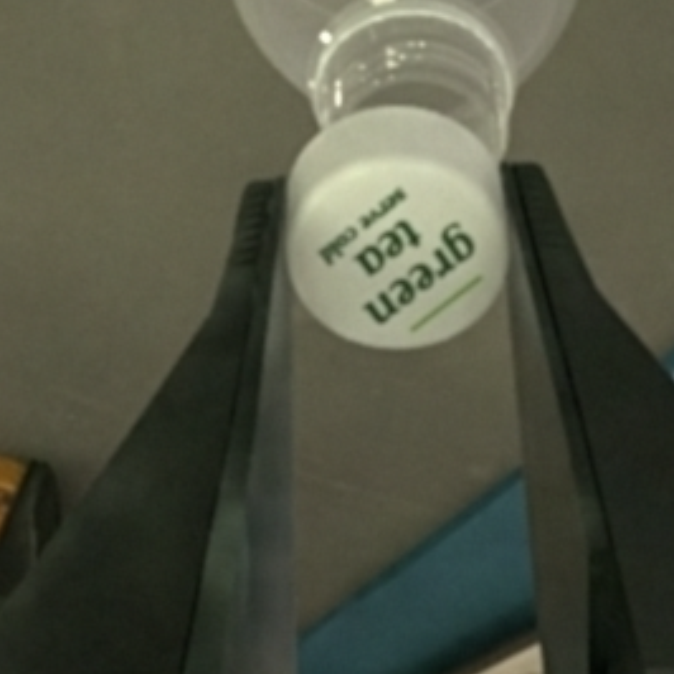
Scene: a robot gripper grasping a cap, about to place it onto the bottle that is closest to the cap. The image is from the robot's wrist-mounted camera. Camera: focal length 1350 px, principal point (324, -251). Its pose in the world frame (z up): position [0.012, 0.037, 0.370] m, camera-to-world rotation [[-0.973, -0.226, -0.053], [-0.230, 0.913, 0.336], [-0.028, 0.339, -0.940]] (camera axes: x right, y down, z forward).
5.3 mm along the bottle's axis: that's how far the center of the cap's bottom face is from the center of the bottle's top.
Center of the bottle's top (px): (415, 147)
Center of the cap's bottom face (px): (394, 201)
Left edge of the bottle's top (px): (327, 150)
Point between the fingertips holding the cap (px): (397, 262)
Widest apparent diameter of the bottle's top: 173 px
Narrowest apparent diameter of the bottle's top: 144 px
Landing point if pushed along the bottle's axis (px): (394, 177)
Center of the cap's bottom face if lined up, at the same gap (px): (416, 171)
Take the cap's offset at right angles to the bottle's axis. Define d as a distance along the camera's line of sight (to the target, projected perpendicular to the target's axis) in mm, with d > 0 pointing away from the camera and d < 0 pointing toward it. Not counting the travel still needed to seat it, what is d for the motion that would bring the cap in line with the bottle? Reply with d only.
-5.0
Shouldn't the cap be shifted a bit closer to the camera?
Yes
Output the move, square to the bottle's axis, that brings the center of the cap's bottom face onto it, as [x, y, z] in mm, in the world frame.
[-1.7, -5.7, 0.0]
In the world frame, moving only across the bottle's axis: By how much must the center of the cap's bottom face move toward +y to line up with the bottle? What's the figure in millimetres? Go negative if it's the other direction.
-5.7
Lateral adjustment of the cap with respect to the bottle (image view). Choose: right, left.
Right
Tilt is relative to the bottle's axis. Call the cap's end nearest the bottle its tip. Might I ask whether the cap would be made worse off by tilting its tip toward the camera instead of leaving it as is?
No
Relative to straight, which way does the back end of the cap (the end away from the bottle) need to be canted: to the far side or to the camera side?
Far side
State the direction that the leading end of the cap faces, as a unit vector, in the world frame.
[0.00, 0.07, -1.00]
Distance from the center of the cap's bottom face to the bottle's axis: 5.9 mm
